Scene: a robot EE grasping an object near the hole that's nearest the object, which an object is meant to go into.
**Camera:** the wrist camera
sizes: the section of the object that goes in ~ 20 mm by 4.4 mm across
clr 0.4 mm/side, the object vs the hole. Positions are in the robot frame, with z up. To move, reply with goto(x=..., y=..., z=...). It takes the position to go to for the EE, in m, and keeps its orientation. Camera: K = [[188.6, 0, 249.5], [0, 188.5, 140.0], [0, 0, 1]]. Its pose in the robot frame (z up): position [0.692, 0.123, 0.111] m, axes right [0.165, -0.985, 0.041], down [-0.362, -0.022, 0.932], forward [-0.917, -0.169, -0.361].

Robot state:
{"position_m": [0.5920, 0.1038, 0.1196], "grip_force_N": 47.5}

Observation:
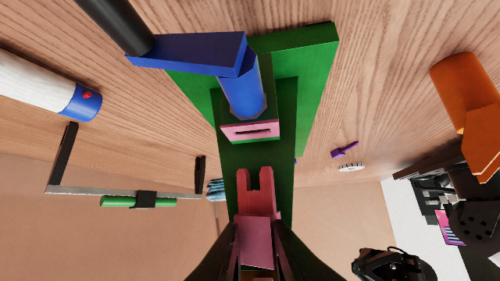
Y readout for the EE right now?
0.1038
